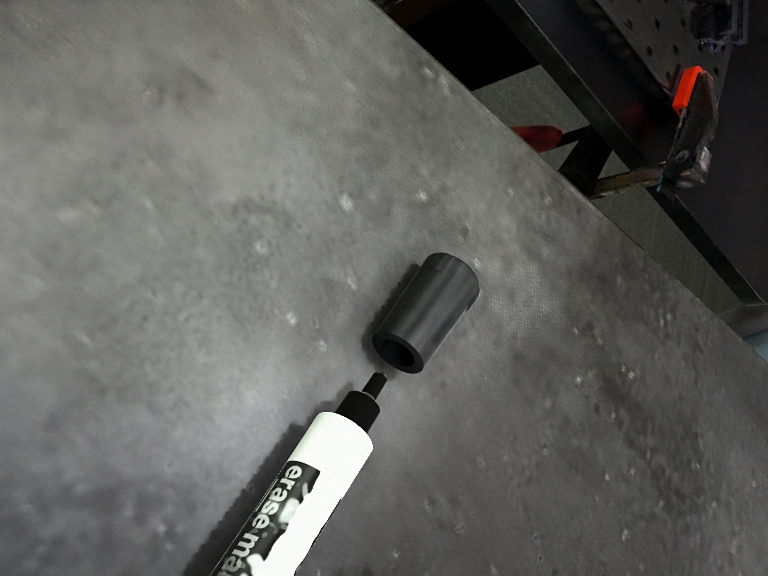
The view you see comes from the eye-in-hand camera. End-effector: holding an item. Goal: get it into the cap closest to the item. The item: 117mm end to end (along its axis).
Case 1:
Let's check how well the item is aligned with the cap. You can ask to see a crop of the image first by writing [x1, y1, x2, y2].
[290, 300, 490, 500]
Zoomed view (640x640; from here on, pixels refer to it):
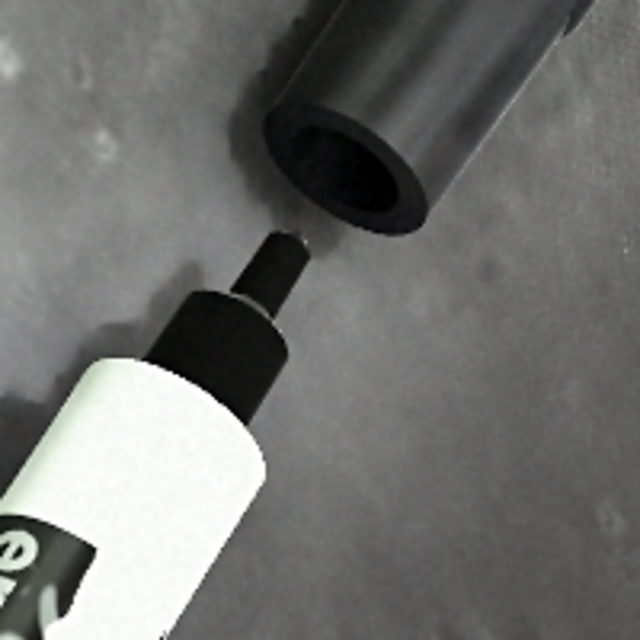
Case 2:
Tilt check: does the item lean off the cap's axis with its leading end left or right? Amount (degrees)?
Left, 2°
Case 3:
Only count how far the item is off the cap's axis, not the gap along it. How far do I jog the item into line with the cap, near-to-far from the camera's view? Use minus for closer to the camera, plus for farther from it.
+3.6 mm
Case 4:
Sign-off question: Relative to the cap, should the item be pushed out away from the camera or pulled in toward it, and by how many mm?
Out away from the camera, 3.6 mm
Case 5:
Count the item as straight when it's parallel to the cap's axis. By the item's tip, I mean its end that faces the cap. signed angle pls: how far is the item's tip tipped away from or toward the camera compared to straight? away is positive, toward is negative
+4°
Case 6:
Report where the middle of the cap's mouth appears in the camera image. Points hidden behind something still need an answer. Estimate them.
x=344, y=169
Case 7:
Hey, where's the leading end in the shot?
x=300, y=230
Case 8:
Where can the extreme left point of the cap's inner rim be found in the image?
x=293, y=133
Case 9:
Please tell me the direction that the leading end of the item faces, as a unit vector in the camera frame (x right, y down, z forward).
[0.47, -0.67, 0.58]
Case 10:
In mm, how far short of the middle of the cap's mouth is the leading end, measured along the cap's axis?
9.0 mm
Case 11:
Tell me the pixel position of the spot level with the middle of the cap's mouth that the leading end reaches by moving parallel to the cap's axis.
x=355, y=151
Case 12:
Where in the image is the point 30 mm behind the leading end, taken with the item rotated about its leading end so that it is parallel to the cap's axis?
x=96, y=519
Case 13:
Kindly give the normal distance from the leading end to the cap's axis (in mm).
3.6 mm
